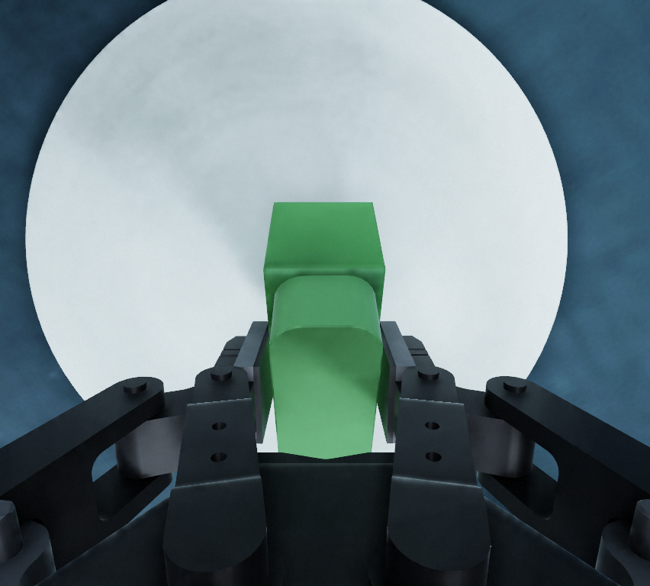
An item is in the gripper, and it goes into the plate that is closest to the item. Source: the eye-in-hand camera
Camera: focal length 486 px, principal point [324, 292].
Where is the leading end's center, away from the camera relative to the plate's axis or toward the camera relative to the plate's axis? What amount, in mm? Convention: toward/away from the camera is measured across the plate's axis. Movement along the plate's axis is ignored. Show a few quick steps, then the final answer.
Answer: Leading end at [322, 281], plate at [293, 278]
Gap along the axis ≈ 12.7 mm
Pushed straight in, it lands at [323, 271]
Its miss has a component of 11.5 px toward the camera
Scale that way ≈ 2.48 px/mm
Offset = 11.5 / 2.48 = 4.6 mm
So: 4.6 mm toward
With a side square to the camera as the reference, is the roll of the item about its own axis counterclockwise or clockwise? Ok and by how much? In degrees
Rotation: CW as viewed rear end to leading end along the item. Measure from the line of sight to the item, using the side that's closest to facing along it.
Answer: 1° clockwise
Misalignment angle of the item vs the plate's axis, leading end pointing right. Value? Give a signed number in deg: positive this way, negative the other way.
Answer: -4
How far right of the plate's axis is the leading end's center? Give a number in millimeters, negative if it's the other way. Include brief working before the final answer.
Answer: Leading end at [322, 281], plate at [293, 278]
Gap along the axis ≈ 12.7 mm
Pushed straight in, it lands at [323, 271]
Its miss has a component of 28.5 px right
Scale that way ≈ 2.59 px/mm
Offset = 28.5 / 2.59 = 11.0 mm
So: 11.0
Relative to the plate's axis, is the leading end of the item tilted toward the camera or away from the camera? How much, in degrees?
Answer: 20° toward
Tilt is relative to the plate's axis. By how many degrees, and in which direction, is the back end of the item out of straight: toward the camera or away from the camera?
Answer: 20°, away from the camera
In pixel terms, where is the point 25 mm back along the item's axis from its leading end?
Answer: [323, 328]
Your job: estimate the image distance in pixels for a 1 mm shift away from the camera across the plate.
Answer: 2.5
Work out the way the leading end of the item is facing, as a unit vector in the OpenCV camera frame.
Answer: [-0.01, -0.62, 0.78]
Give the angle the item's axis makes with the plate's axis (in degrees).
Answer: 20
